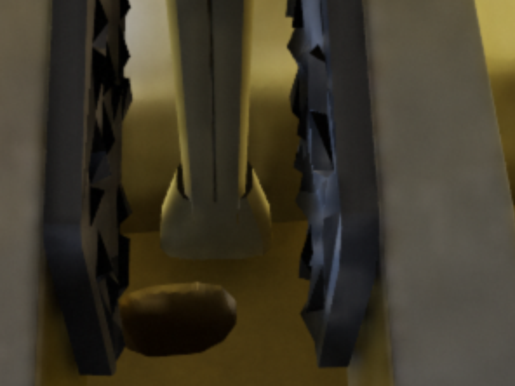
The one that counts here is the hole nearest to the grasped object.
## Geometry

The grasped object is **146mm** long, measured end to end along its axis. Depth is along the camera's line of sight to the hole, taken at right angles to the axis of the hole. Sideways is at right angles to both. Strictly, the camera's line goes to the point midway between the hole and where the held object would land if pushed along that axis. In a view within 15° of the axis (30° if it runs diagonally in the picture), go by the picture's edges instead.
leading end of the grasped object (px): (216, 246)
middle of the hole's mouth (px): (174, 319)
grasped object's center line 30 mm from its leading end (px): (212, 70)
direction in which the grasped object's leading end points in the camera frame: [0.04, 0.61, 0.79]
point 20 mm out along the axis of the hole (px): (141, 253)
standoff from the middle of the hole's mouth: 3 mm
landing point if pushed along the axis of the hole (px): (220, 257)
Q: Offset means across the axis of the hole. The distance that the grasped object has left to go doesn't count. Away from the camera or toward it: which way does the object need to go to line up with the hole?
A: toward
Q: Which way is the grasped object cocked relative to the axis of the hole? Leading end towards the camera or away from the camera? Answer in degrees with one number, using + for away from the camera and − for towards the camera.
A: -9
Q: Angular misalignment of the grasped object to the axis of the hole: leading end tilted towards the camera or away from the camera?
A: towards
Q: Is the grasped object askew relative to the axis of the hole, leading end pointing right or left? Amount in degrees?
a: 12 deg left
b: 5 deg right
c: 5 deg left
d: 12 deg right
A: a
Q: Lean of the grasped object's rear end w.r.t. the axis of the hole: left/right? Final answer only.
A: right
